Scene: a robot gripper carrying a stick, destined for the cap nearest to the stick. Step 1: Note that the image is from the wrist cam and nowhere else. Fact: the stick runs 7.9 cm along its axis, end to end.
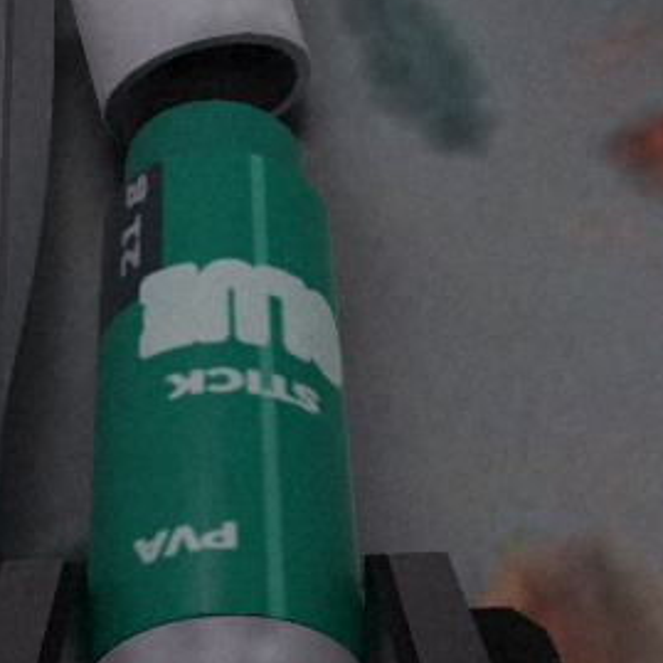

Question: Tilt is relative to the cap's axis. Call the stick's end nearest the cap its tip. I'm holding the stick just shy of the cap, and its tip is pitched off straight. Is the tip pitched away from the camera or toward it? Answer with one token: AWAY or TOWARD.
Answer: AWAY

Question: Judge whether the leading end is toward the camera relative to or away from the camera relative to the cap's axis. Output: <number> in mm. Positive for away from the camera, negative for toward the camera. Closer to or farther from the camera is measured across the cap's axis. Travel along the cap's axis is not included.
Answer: 0

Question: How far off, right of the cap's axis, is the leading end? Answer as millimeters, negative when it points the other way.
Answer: -2

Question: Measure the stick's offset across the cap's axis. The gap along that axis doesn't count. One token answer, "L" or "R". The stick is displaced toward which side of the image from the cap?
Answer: L

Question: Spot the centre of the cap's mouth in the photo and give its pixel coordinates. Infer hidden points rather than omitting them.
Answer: (208, 95)

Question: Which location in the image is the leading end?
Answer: (214, 165)

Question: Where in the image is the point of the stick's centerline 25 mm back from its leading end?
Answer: (218, 337)

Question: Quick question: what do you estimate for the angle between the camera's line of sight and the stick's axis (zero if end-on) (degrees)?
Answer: 43

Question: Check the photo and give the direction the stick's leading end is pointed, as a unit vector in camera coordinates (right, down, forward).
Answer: [-0.04, -0.69, 0.72]

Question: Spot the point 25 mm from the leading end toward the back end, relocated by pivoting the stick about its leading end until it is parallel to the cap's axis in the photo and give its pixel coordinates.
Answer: (275, 372)

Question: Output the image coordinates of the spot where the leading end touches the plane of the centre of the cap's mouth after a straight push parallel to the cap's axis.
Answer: (194, 97)
